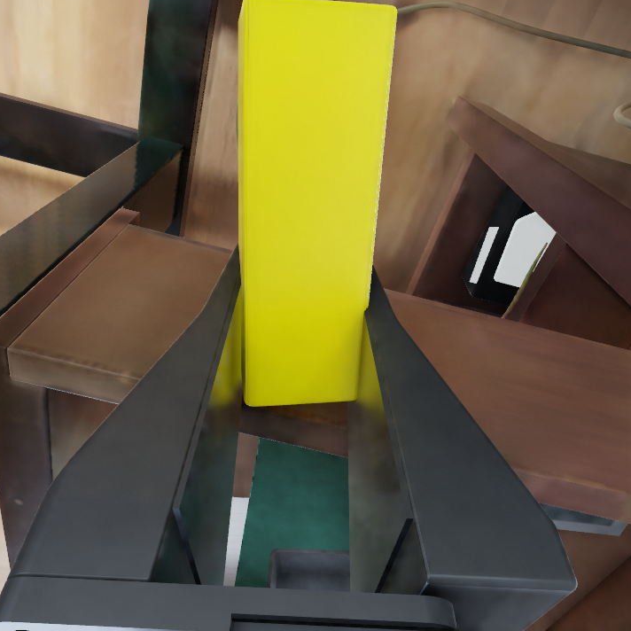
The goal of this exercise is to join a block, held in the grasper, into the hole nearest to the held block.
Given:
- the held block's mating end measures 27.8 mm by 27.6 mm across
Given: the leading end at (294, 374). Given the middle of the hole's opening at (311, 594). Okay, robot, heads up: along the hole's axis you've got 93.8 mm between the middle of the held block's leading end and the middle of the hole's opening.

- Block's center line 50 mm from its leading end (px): (304, 177)
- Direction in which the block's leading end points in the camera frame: [-0.04, 0.93, 0.37]
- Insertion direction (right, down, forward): [0.07, 0.86, 0.51]
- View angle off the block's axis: 58°
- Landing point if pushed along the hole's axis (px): (312, 574)
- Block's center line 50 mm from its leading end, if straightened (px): (278, 186)
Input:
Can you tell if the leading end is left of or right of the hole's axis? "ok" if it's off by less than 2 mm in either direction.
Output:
ok
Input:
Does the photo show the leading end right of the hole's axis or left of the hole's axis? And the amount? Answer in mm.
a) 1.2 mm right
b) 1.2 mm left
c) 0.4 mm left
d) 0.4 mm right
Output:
a
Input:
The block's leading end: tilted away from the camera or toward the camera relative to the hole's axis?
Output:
Toward
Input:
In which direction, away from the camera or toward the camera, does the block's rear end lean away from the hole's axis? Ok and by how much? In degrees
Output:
Away, 9°
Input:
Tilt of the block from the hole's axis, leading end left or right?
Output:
Left
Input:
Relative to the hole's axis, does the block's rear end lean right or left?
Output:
Right
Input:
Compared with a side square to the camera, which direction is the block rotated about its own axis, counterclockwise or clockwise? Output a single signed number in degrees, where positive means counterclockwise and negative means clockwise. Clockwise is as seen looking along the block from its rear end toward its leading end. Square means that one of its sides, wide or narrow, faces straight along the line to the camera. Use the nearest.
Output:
10
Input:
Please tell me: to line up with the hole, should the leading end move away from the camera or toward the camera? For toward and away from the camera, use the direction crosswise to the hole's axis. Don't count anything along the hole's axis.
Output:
Toward
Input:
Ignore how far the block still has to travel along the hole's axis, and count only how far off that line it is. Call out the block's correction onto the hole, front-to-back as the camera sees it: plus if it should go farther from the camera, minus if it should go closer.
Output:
-6.5 mm
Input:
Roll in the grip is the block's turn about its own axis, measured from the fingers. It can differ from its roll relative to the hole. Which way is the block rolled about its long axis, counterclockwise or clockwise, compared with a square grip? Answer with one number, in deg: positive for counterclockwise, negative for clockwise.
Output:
10
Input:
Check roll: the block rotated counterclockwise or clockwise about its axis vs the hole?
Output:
Counterclockwise
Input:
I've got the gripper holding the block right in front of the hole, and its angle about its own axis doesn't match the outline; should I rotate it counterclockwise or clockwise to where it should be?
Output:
Rotate it 13° clockwise.
